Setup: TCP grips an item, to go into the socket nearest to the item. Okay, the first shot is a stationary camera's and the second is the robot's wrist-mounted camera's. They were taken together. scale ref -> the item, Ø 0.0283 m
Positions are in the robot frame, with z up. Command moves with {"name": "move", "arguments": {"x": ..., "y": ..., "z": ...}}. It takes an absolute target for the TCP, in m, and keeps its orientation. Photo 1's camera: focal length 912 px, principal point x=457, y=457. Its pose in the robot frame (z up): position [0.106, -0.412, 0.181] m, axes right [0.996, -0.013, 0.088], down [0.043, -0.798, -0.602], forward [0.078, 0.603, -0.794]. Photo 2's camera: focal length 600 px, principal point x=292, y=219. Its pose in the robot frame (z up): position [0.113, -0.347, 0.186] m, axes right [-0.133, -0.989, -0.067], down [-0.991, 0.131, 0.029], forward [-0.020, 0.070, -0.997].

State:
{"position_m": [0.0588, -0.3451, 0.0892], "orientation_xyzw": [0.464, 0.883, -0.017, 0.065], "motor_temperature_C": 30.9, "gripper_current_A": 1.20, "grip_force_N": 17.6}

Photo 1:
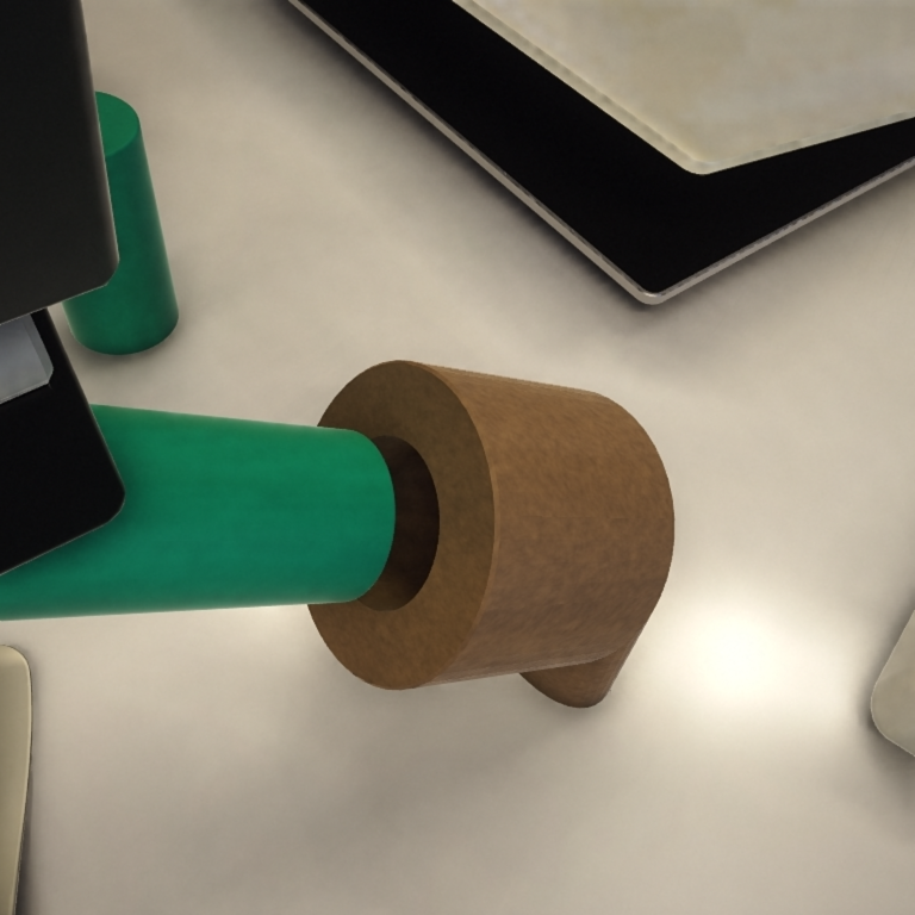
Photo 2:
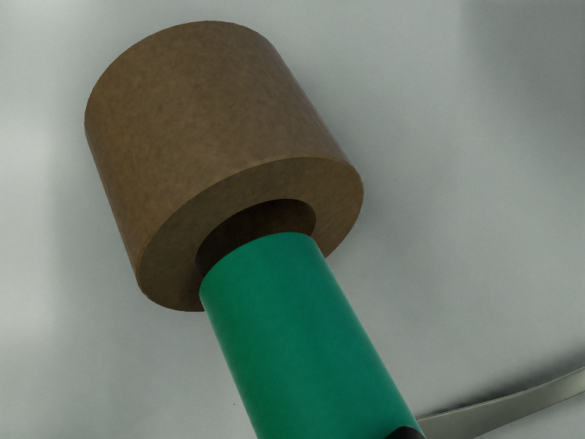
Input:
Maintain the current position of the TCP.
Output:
{"name": "move", "arguments": {"x": 0.0588, "y": -0.3451, "z": 0.0892}}
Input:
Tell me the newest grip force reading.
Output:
17.6 N
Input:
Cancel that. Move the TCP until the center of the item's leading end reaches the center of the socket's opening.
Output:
{"name": "move", "arguments": {"x": 0.0652, "y": -0.3454, "z": 0.0878}}
